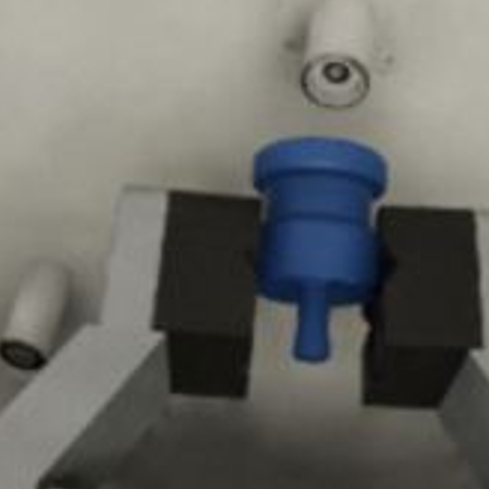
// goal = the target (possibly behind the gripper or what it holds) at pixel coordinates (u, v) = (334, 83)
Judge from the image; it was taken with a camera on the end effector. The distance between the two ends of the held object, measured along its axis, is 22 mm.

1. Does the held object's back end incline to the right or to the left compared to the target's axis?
Right
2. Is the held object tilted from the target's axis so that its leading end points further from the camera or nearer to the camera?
Nearer
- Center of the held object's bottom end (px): (320, 160)
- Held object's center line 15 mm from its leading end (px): (314, 292)
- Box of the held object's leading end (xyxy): [253, 135, 387, 182]
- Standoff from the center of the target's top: 14.1 mm
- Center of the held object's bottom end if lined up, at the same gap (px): (324, 160)
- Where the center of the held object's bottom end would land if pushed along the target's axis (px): (331, 83)
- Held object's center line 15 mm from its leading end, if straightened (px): (306, 258)
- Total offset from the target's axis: 0.4 mm
